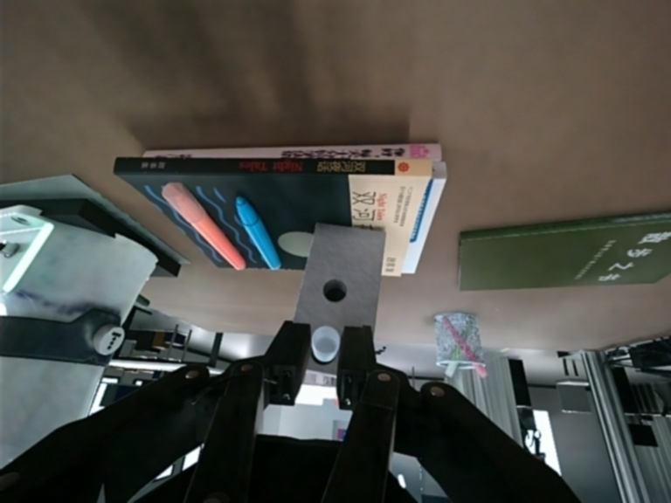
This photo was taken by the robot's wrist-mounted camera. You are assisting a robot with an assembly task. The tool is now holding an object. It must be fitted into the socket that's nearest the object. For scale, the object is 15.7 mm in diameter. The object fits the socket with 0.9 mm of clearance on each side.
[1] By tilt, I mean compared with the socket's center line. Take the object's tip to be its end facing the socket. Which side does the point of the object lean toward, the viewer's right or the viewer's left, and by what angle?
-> The viewer's left, 4.1°
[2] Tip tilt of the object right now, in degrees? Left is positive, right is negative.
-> +4.1°
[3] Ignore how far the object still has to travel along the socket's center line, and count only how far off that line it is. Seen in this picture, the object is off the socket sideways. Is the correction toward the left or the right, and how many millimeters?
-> Toward the left, 1.8 mm
